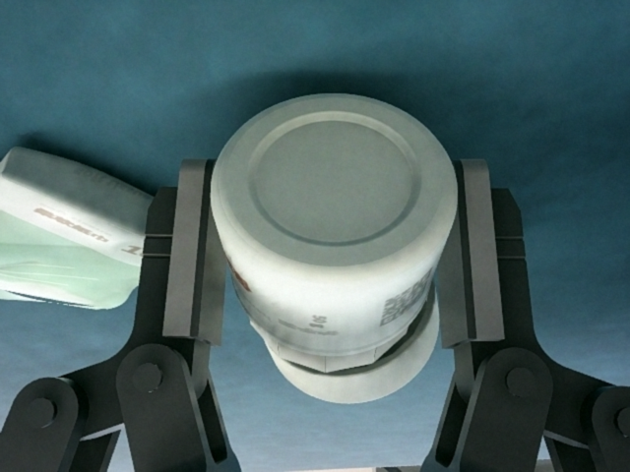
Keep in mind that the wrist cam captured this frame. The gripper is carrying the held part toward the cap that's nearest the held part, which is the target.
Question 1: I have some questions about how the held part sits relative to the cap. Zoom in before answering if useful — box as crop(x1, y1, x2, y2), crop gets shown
crop(160, 92, 540, 472)
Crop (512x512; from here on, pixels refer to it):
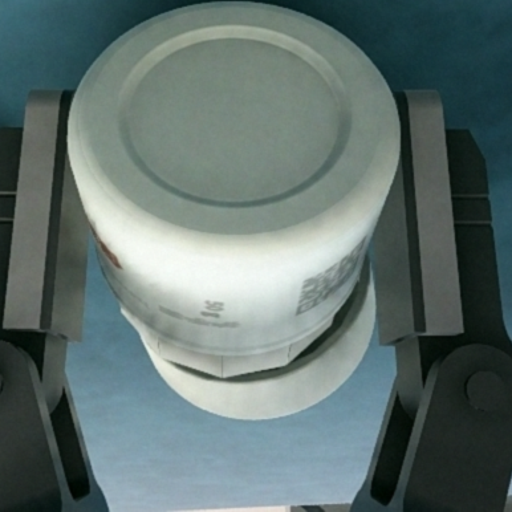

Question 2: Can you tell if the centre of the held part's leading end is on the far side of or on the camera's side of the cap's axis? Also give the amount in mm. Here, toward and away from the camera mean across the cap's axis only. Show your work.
Leading end at (228, 264), cap at (244, 266)
Gap along the axis ≈ 6.4 mm
Pushed straight in, it lands at (234, 280)
Its miss has a component of 9.7 px towards the camera
Scale that way ≈ 4.06 px/mm
Offset = 9.7 / 4.06 = 2.4 mm
So: Camera's side, 2.4 mm

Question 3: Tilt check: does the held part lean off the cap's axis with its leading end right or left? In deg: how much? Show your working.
Leading end at (228, 264)
30 mm back along its center line: (231, 181)
If it were straight, that would be at (198, 172)
The difference has a component of 28.5 px right
At about 5.95 px/mm, that's 28.5 / 5.95 = 4.8 mm
Its back end leans asin(4.8 / 30) = 9° that way, so its leading end points left
So: Left, 9 degrees

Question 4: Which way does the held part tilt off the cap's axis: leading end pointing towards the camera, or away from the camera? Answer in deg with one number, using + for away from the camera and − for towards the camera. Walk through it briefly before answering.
If it were straight, the held part would be seen about 33° from end-on
It's seen about 27° from end-on
Its back end leans 33 - 27 = 6° towards the camera, so its leading end points away from the camera
So: 6

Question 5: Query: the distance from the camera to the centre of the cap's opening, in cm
15.0 cm

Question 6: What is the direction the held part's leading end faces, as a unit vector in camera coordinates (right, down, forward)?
[0.01, 0.54, 0.84]

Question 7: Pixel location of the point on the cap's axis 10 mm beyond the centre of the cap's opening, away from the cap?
(237, 241)
